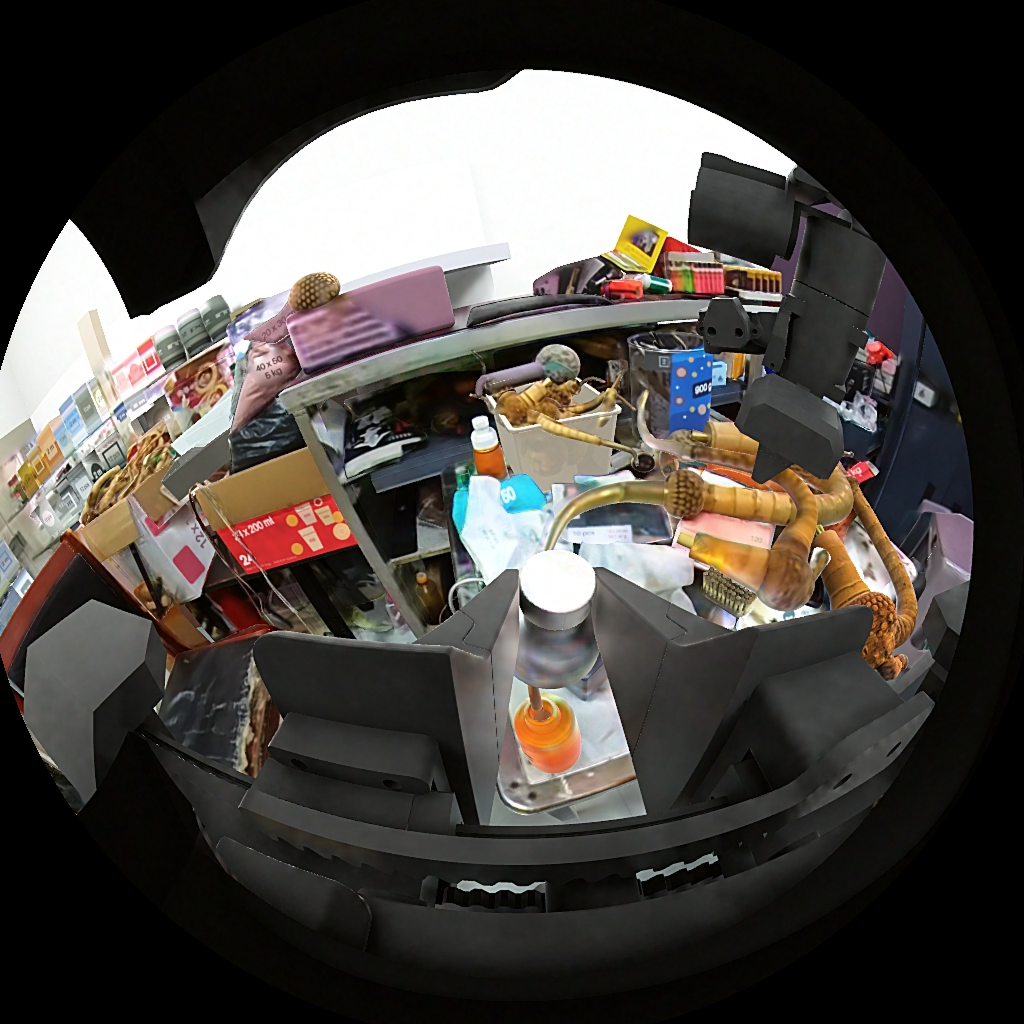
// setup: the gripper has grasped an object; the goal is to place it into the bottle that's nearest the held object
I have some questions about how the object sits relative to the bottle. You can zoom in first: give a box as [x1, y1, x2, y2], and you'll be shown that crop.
[500, 660, 600, 760]
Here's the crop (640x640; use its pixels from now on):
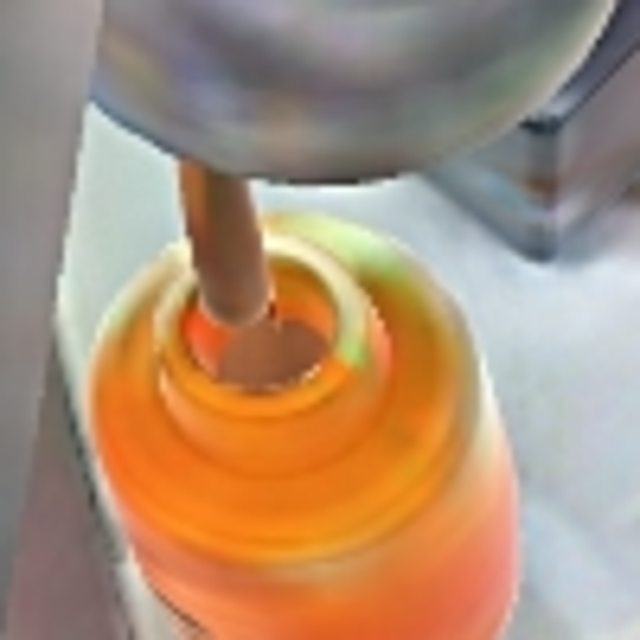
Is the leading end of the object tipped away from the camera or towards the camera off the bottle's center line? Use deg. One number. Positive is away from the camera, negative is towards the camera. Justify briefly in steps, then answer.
Leading end at [235, 296]
50 mm back along its center line: [261, 106]
If it were straight, that would be at [152, 55]
The difference has a component of 77.1 px towards the camera
At about 11.86 px/mm, that's 77.1 / 11.86 = 6.5 mm
Its rear end leans asin(6.5 / 50) = 7° that way, so its leading end points away from the camera
So: +7
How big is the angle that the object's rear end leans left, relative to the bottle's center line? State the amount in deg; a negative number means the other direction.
-7
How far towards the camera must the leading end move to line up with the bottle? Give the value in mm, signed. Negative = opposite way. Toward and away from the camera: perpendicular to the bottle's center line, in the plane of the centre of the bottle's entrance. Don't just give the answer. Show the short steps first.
Leading end at [235, 296], bottle at [260, 320]
Gap along the axis ≈ 14.5 mm
Pushed straight in, it lands at [253, 348]
Its miss has a component of 24.4 px towards the camera
Scale that way ≈ 9.28 px/mm
Offset = 24.4 / 9.28 = 2.6 mm
So: -2.6
